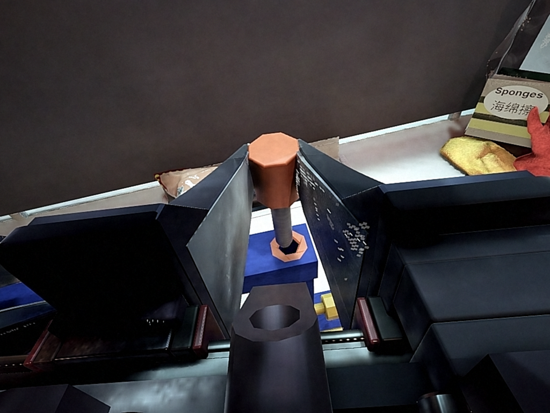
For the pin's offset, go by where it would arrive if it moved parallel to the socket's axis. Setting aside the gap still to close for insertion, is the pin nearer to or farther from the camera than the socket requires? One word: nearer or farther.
nearer
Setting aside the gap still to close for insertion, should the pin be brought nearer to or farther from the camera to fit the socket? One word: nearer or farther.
farther
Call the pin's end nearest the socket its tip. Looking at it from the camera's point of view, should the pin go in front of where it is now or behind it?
behind
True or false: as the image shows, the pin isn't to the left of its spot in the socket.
False
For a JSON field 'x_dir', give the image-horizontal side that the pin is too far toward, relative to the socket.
left
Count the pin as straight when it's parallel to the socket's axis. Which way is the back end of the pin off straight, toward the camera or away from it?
Toward the camera, by 3°.
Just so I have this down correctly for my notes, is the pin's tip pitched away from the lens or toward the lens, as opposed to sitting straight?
Away
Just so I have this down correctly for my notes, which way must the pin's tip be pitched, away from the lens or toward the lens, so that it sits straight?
Toward
